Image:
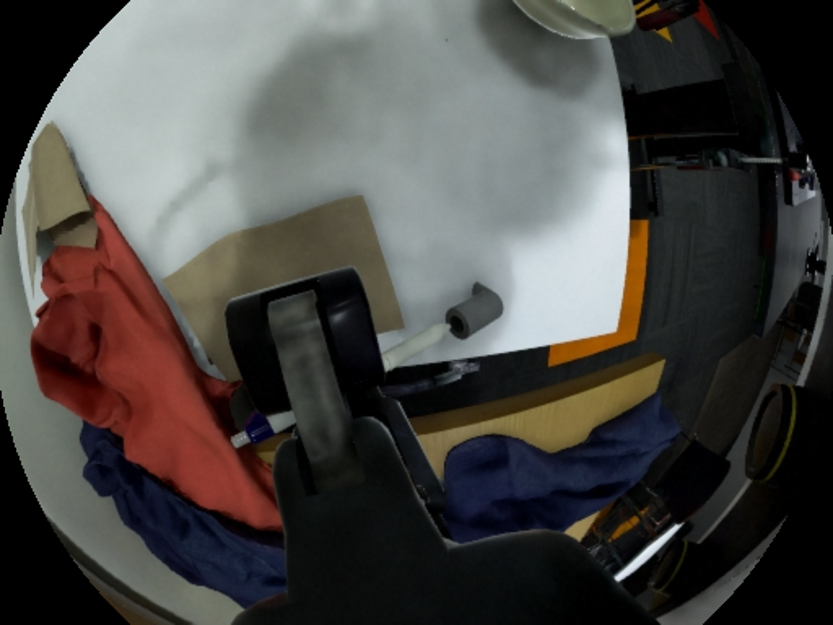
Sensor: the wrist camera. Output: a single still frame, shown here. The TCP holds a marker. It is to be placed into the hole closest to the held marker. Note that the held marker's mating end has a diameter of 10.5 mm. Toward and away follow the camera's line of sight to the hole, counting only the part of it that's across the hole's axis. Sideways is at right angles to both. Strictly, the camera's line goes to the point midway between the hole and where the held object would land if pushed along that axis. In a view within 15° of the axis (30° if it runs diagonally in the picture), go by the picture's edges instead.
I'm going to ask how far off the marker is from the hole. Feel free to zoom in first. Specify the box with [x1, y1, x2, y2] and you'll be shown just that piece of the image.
[340, 250, 510, 420]
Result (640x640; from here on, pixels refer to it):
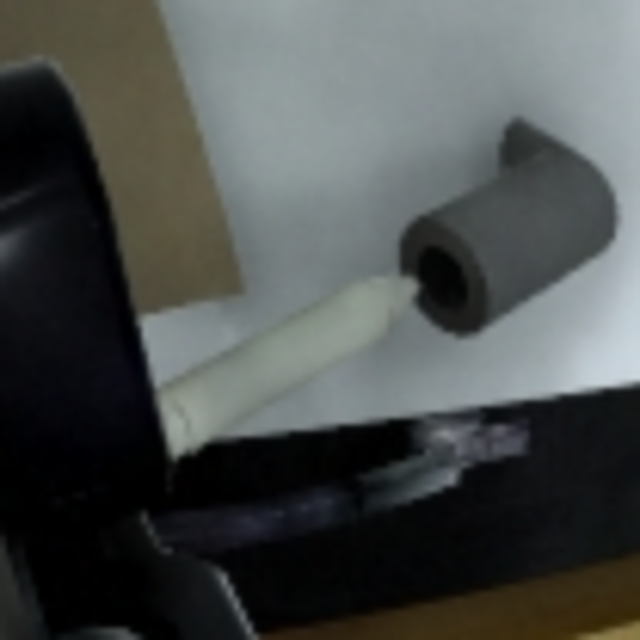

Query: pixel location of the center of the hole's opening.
x=442, y=278

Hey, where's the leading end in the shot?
x=413, y=283

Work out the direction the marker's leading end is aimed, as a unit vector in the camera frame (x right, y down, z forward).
[0.74, -0.36, 0.57]

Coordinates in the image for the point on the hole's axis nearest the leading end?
x=424, y=288

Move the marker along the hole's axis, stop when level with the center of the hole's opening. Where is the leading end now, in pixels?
x=430, y=273

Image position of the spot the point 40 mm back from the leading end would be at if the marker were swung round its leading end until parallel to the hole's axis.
x=225, y=387

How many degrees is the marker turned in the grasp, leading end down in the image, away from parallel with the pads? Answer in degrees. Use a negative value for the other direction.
-1

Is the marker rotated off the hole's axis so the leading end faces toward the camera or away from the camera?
away
